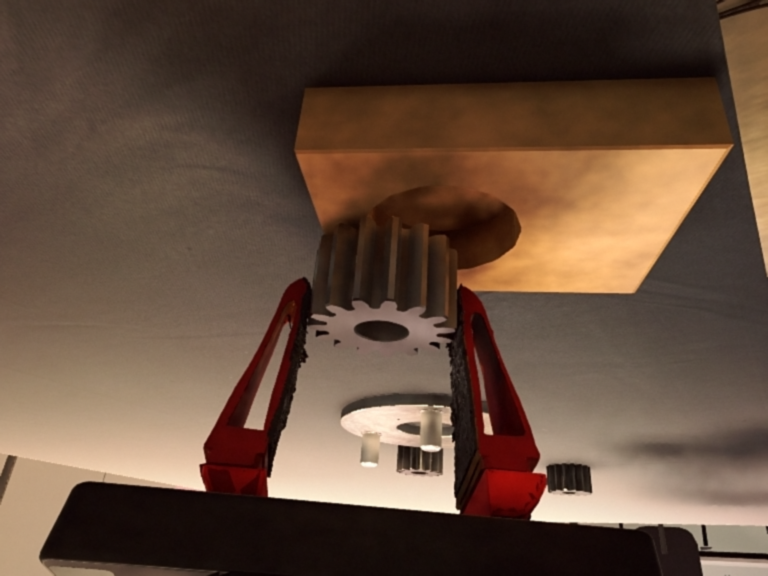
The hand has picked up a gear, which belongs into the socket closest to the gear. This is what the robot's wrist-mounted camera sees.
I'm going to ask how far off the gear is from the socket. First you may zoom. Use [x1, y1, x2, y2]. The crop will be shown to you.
[190, 0, 660, 470]
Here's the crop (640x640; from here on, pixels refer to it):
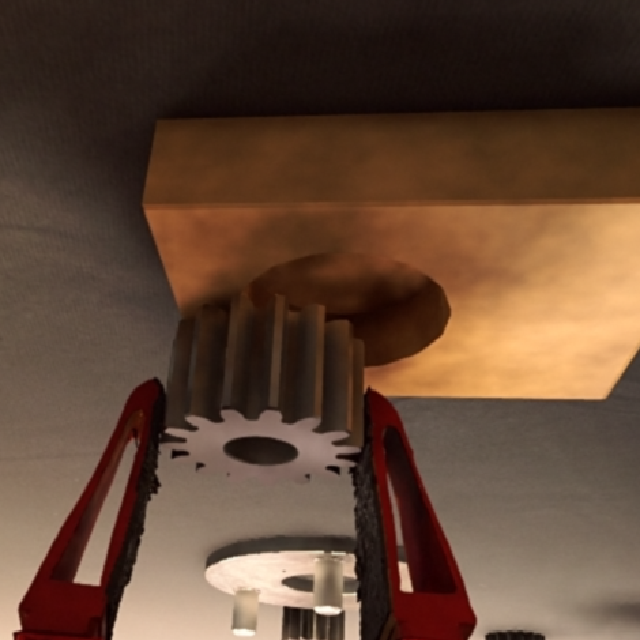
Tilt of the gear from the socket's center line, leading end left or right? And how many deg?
0 degrees
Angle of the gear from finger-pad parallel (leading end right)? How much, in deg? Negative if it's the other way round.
0
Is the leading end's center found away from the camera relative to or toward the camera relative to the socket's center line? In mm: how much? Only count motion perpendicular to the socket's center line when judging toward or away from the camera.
12.2 mm away
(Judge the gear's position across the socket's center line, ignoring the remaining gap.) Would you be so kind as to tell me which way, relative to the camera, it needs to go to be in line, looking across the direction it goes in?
Toward the camera
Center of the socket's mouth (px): [342, 317]
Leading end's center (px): [268, 346]
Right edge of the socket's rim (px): [449, 322]
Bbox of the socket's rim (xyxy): [236, 253, 450, 368]
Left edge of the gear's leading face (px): [173, 342]
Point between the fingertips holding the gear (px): [264, 387]
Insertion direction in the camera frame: [0.07, -0.89, 0.45]
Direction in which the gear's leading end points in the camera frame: [0.06, -0.89, 0.45]
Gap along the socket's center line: 0.6 mm
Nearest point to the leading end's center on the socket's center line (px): [342, 320]
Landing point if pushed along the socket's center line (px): [268, 343]
